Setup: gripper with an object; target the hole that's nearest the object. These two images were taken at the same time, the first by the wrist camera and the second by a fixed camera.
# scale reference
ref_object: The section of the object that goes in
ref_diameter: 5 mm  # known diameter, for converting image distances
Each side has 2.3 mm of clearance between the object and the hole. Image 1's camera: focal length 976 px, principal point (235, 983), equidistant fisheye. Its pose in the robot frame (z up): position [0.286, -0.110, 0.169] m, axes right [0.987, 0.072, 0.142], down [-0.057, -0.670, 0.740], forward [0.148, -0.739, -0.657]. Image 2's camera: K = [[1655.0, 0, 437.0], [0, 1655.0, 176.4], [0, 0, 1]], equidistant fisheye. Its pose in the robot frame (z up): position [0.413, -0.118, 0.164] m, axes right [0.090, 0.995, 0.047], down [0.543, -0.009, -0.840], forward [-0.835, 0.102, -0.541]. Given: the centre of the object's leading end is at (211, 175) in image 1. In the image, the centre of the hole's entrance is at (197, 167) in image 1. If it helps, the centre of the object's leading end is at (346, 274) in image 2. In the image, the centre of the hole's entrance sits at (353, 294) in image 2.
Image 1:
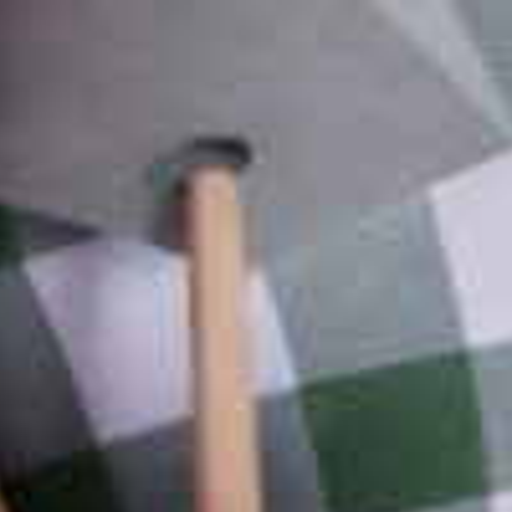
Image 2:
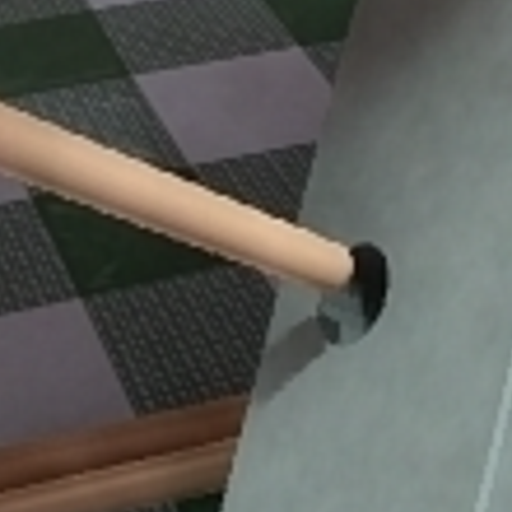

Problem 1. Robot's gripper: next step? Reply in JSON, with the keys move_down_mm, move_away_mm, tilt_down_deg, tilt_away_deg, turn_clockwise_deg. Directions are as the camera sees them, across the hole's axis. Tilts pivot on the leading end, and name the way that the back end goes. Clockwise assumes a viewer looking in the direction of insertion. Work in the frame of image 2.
{"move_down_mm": 1.5, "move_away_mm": 1.4, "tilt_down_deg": 0, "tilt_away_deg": -15, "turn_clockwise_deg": 0}
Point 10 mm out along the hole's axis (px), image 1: (230, 255)
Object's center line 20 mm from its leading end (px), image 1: (222, 384)
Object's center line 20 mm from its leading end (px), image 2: (137, 192)
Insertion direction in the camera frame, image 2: [0.73, 0.33, 0.60]
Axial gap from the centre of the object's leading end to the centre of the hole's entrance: 2.5 mm
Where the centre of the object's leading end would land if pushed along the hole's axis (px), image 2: (367, 282)
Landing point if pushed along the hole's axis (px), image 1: (203, 154)
